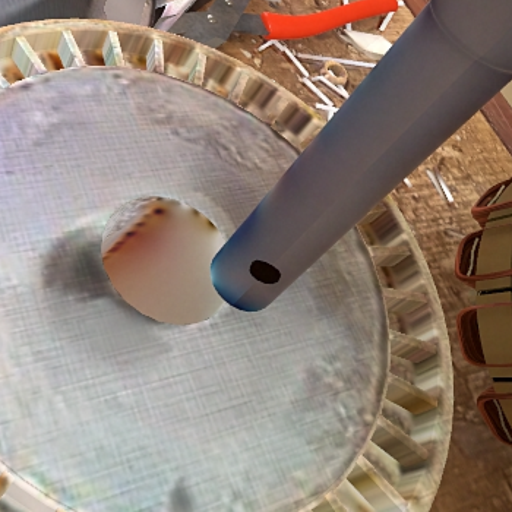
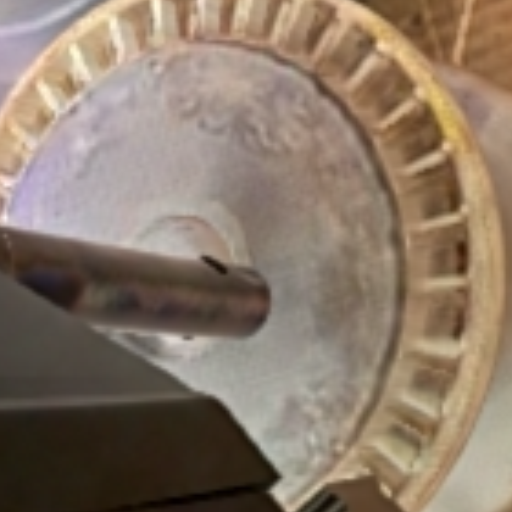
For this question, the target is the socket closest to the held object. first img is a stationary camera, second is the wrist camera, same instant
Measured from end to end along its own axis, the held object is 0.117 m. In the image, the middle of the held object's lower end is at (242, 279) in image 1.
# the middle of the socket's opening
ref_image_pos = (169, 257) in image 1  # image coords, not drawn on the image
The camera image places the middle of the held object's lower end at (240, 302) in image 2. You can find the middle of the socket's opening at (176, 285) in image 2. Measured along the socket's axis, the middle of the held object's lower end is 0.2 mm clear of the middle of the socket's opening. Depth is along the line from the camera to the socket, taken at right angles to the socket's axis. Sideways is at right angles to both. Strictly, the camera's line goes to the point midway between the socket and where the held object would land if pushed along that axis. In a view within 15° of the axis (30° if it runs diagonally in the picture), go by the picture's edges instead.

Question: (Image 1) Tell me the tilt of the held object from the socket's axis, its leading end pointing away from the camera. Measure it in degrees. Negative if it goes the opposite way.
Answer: 0

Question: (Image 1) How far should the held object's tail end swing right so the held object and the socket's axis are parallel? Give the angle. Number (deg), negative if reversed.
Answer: +1

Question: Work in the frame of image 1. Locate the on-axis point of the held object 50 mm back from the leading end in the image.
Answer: (393, 120)

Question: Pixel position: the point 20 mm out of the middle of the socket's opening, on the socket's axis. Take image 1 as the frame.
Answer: (212, 202)

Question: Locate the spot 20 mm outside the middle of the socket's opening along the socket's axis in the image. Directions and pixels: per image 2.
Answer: (110, 277)

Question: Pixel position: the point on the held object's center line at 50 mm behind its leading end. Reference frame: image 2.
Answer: (60, 280)

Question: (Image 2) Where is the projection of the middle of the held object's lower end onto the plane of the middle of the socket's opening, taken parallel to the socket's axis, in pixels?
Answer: (241, 302)

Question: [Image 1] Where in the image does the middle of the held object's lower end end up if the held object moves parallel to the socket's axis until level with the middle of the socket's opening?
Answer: (241, 279)

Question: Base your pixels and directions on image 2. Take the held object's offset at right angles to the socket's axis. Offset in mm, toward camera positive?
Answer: 15 mm
